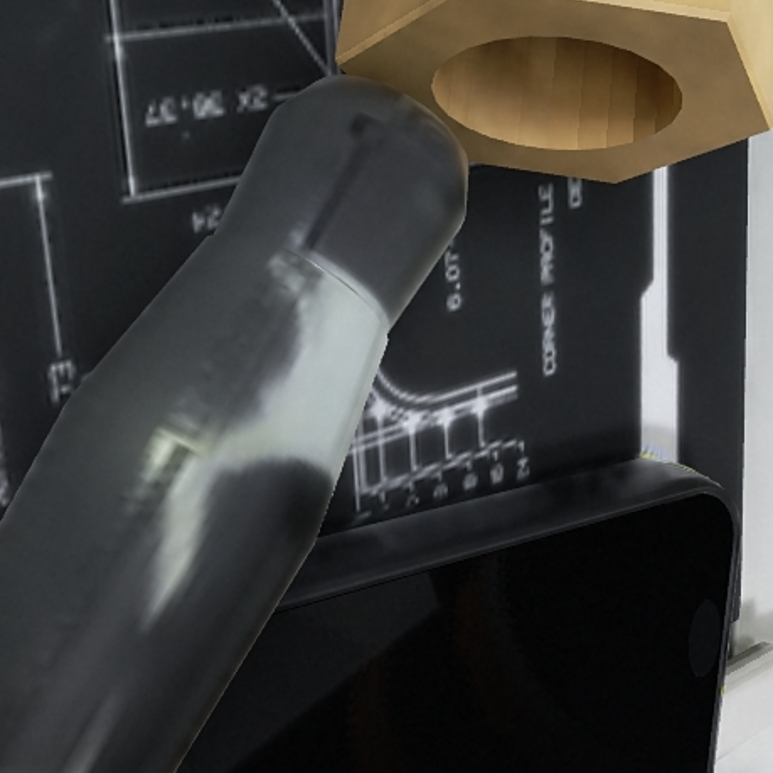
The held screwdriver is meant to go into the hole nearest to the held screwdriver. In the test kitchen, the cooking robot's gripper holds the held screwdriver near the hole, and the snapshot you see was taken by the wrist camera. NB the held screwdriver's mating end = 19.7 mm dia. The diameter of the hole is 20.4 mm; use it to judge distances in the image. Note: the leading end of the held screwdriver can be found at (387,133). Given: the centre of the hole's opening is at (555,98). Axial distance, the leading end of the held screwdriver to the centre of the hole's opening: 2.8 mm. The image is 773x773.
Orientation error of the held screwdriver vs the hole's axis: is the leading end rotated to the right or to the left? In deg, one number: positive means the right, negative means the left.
19
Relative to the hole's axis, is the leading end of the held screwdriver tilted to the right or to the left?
right
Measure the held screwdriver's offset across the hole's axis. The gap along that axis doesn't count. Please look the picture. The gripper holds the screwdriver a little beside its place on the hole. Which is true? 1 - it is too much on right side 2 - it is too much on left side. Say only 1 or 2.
2
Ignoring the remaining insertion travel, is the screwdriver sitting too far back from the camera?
Yes.
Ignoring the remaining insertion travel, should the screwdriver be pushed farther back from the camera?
No.
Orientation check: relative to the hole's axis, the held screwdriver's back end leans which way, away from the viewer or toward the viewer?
toward
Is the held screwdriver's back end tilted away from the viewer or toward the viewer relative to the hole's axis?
toward
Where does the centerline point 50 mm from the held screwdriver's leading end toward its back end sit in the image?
(72,682)
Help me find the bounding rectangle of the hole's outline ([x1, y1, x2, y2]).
[431, 36, 682, 150]
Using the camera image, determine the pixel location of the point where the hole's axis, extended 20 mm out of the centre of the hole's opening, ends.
(534,330)
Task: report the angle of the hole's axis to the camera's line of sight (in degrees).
63°
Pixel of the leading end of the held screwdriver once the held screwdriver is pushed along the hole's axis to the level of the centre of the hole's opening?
(391,104)
